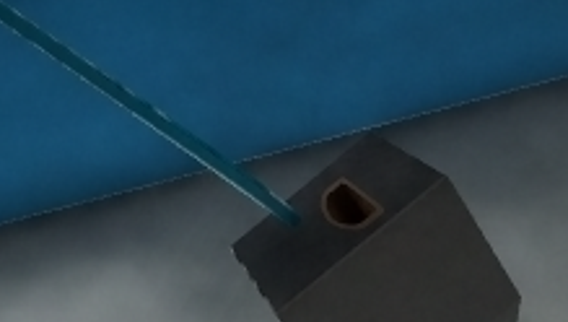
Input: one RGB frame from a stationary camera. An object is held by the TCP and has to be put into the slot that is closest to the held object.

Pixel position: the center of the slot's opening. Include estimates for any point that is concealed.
(345, 206)

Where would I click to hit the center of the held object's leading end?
(297, 221)

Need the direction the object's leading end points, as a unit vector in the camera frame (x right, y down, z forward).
[0.81, 0.49, 0.33]

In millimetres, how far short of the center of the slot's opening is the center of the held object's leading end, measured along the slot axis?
2.6 mm

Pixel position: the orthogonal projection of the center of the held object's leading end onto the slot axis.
(338, 196)

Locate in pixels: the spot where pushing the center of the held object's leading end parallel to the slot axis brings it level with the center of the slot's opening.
(305, 231)

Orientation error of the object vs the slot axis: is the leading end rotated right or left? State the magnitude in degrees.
Right, 19 deg

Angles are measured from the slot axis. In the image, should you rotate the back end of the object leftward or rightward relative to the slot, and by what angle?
Rightward, 19°

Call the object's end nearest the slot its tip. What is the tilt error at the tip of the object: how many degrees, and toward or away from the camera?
8° toward the camera

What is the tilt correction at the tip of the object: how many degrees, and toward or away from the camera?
8° away from the camera

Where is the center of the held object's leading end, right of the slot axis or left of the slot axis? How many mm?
Left, 8.5 mm

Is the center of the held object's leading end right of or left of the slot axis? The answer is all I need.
Left
